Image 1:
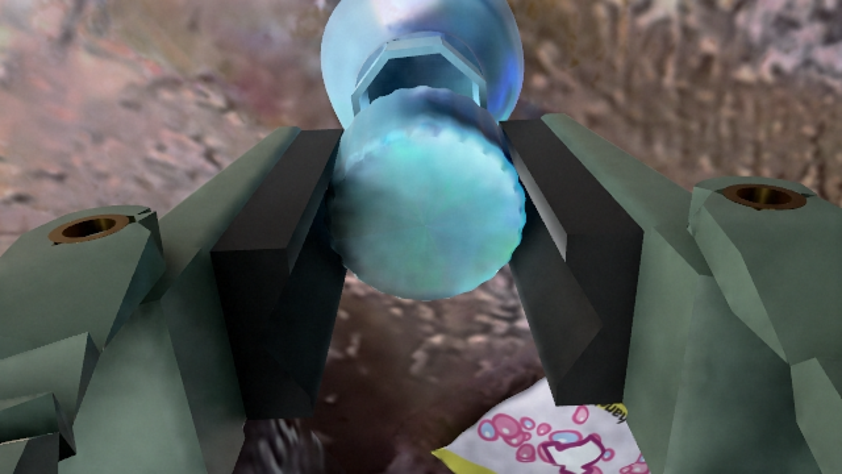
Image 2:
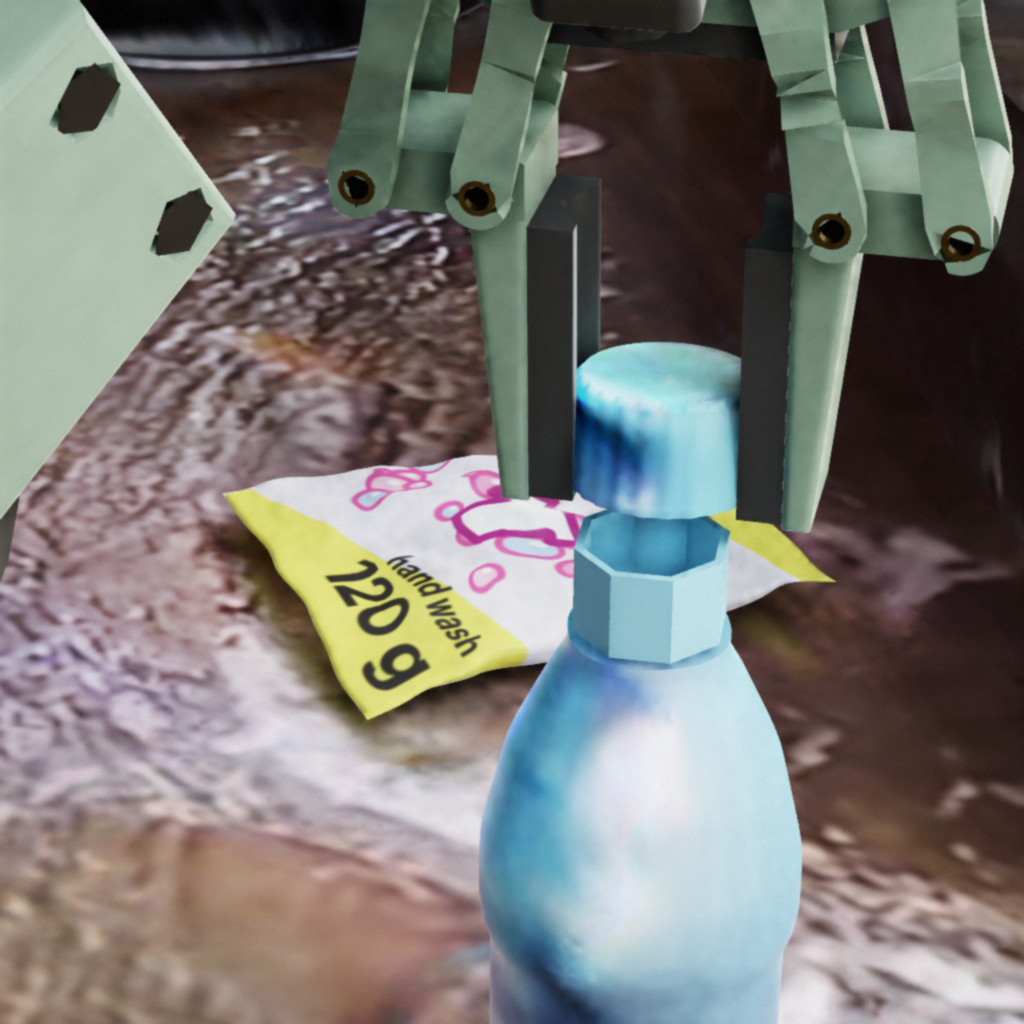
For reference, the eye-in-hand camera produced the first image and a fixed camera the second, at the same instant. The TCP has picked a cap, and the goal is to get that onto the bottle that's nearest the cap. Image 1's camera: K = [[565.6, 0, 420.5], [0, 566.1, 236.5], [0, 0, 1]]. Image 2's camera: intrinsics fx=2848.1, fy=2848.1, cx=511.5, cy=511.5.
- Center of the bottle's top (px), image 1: (421, 117)
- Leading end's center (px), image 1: (423, 170)
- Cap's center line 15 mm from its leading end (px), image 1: (425, 210)
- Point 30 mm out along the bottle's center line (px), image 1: (421, 166)
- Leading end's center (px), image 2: (662, 482)
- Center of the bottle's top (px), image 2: (652, 539)
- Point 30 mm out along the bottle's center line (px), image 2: (657, 379)
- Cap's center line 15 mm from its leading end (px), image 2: (666, 398)
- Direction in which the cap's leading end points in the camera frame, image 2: [-0.02, 0.92, 0.40]
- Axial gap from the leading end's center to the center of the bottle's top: 6.4 mm
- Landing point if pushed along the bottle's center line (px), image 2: (661, 515)
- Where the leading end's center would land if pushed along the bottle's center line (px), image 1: (423, 160)
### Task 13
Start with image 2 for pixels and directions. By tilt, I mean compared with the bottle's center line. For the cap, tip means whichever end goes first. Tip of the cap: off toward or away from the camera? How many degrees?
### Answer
Toward, 7°
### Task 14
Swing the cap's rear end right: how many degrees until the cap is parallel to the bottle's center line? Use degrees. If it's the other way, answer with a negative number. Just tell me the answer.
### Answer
0
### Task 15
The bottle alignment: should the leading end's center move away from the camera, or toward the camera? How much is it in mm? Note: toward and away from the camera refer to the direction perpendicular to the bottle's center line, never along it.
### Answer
Toward, 8.2 mm
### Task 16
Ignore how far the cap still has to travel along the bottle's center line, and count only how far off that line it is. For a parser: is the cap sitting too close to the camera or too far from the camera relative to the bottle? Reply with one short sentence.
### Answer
It is too far from the camera.
